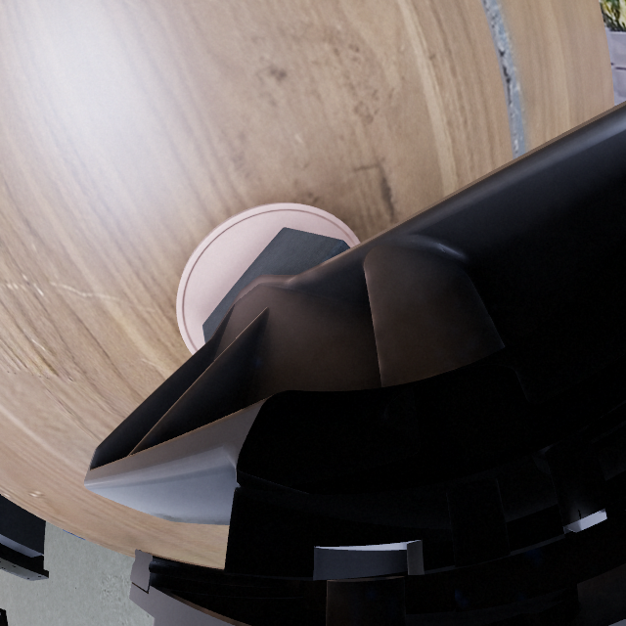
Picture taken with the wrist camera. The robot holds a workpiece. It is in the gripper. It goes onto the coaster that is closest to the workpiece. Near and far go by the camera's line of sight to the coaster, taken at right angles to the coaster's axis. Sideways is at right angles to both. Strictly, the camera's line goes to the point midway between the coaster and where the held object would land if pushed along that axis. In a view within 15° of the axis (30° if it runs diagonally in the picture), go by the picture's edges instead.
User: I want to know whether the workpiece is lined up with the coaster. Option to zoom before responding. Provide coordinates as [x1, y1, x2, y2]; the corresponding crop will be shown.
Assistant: [90, 140, 430, 480]
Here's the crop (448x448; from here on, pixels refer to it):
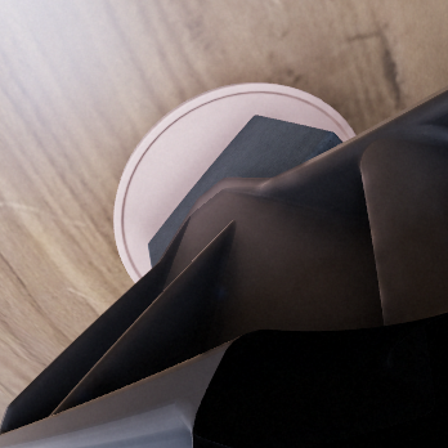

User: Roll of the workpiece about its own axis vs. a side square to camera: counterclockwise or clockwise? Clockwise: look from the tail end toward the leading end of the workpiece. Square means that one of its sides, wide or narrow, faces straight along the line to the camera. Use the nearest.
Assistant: counterclockwise

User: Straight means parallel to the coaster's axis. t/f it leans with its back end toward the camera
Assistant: true

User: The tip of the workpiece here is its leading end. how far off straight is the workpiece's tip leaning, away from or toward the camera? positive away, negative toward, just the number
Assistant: +9.1°

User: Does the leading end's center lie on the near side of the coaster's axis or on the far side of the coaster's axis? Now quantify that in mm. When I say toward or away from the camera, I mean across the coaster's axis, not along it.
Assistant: 1 mm to the near side

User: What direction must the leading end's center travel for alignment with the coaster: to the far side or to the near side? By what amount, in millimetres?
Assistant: 1 mm to the far side

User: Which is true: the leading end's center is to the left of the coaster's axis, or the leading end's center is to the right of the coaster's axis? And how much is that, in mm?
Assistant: 0 mm

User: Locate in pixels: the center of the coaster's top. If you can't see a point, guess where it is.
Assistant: [251, 218]

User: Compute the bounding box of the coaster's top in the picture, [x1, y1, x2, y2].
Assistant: [122, 90, 362, 316]

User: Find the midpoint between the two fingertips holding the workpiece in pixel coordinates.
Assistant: [277, 240]

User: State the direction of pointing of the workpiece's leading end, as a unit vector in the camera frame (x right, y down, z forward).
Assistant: [-0.38, -0.32, 0.87]

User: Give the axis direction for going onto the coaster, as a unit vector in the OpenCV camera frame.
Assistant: [-0.38, -0.48, 0.79]

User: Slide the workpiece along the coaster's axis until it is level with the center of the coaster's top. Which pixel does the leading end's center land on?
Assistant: [251, 216]
